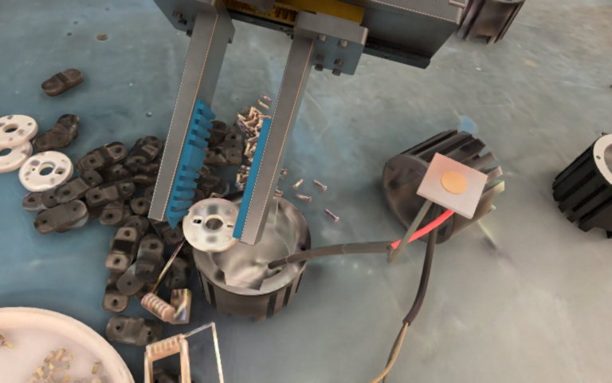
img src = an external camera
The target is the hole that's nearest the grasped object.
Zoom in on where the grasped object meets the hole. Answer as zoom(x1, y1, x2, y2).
zoom(110, 110, 360, 360)
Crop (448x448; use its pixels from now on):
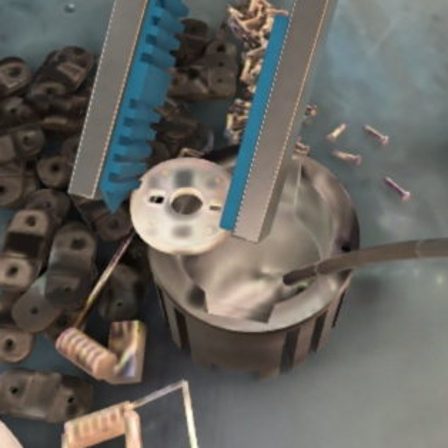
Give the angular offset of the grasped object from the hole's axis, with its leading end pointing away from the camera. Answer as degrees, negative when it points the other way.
-4.7
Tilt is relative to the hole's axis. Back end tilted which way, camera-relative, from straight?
Away from the camera.
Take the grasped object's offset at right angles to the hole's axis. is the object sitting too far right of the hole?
no
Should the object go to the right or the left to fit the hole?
It should go to the right.
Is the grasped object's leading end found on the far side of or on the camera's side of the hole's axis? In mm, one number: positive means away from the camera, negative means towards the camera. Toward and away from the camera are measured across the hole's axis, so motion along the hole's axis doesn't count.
6
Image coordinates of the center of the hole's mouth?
(255, 230)
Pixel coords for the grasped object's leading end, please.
(186, 207)
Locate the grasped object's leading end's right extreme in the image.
(241, 205)
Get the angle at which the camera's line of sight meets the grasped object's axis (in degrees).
32.6°
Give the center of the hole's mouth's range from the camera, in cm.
18.2 cm
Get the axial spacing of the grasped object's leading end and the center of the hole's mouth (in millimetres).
3 mm
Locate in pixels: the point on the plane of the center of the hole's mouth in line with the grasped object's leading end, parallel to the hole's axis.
(187, 212)
